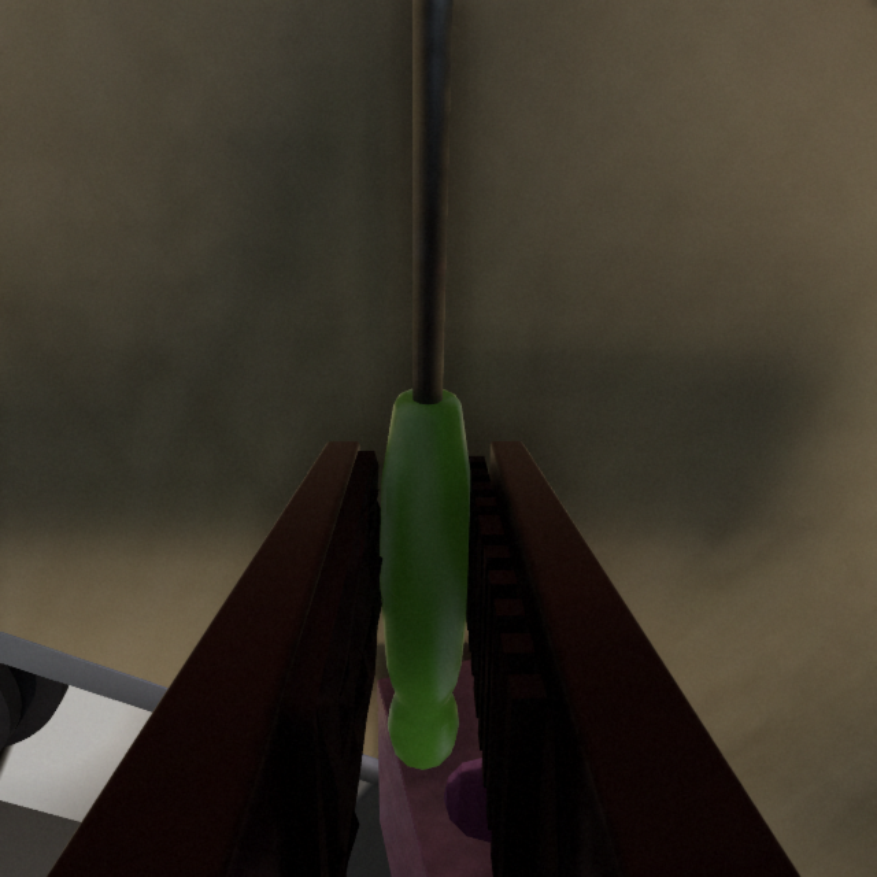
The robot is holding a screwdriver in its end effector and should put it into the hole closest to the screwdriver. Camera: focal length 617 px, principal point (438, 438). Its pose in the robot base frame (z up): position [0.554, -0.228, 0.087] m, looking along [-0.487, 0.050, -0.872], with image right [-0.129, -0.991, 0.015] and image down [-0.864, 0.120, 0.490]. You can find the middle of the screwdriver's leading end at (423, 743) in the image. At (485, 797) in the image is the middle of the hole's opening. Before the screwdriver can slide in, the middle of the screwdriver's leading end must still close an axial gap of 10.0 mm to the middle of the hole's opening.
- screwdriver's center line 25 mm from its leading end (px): (425, 618)
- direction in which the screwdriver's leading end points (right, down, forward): [-0.02, 0.88, 0.48]
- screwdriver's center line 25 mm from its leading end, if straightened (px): (427, 619)
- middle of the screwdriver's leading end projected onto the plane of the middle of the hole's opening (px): (421, 783)
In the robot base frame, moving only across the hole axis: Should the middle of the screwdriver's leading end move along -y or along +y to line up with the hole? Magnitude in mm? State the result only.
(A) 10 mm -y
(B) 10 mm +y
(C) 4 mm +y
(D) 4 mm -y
A
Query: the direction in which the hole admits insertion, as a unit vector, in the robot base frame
[-0.99, 0.16, 0.00]
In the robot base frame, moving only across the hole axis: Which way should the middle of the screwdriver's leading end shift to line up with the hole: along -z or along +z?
+z
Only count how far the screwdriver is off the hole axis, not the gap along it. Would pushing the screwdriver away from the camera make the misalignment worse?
Yes
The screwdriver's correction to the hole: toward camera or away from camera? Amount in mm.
Toward camera, 1 mm.
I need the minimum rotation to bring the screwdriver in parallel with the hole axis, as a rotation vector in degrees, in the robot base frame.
[0, 0, -1]
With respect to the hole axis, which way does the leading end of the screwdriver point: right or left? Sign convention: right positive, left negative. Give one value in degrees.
1
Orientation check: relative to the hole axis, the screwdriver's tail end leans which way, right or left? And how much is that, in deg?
1° left
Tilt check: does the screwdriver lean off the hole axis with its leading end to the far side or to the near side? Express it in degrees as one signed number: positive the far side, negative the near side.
0
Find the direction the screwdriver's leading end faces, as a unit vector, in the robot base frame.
[-0.99, 0.15, 0.01]
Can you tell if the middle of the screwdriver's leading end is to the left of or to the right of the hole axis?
left
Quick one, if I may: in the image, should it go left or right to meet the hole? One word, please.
right
